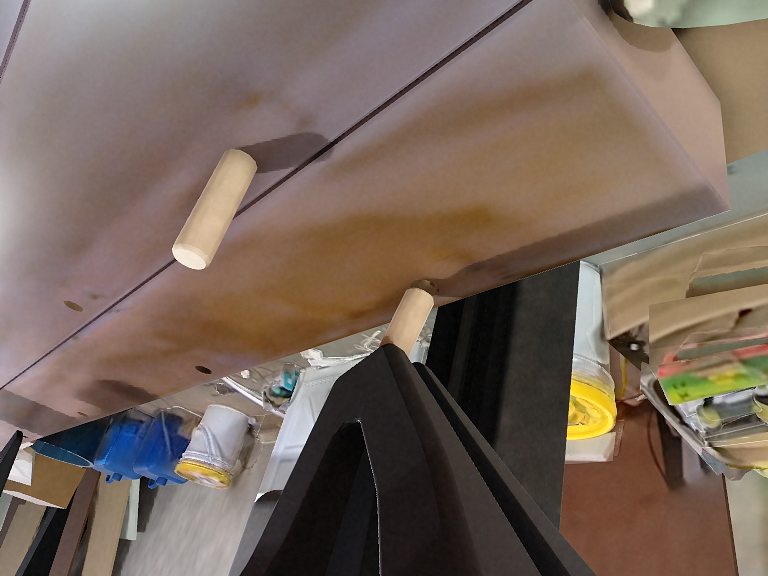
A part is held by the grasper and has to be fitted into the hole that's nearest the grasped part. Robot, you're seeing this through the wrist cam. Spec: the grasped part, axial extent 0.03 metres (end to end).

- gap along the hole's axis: 1.7 mm
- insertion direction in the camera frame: [0.24, -0.82, 0.52]
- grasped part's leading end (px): (421, 293)
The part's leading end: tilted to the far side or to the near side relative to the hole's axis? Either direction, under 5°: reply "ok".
near side
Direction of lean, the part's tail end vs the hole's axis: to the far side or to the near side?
far side
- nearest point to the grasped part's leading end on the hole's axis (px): (422, 295)
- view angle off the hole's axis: 57°
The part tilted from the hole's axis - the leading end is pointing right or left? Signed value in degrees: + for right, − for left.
+11
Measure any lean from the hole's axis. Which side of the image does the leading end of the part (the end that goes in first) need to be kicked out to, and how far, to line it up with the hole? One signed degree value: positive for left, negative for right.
11°
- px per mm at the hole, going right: 5.3
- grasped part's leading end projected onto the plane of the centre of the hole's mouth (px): (423, 286)
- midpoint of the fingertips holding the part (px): (381, 371)
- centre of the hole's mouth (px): (424, 288)
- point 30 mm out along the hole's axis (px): (387, 440)
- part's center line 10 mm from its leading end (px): (398, 341)
